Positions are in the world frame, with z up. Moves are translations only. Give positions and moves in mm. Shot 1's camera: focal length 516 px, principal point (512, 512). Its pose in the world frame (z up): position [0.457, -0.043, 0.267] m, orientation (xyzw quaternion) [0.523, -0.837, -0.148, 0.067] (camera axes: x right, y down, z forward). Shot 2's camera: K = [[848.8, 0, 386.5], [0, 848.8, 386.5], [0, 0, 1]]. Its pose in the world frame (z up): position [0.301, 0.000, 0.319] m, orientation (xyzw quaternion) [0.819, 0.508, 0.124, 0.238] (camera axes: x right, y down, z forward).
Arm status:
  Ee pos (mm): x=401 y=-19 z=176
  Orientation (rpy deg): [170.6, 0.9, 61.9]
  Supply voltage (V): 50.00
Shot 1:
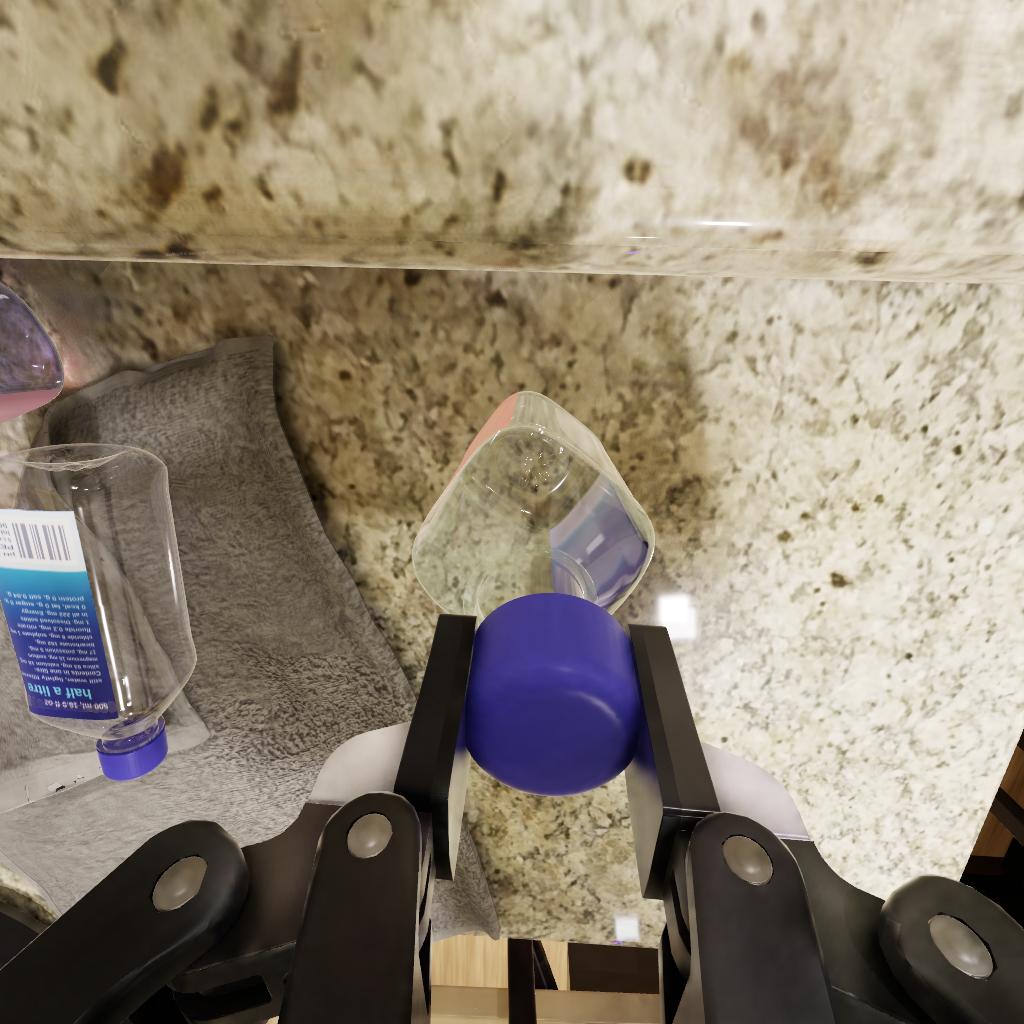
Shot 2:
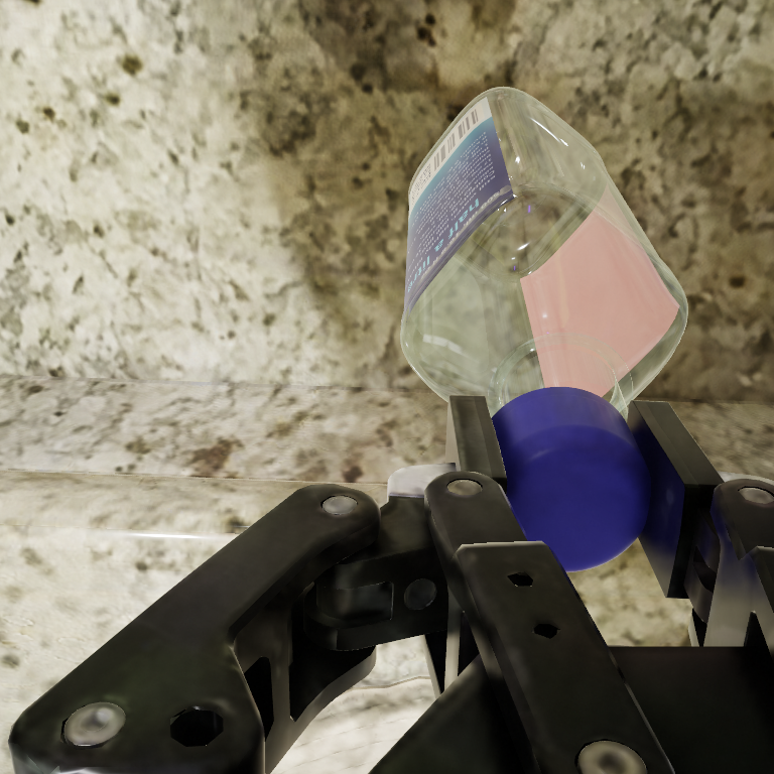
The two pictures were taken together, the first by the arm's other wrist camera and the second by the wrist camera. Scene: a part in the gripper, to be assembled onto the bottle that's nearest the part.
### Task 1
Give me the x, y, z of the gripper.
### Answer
x=401 y=-19 z=176
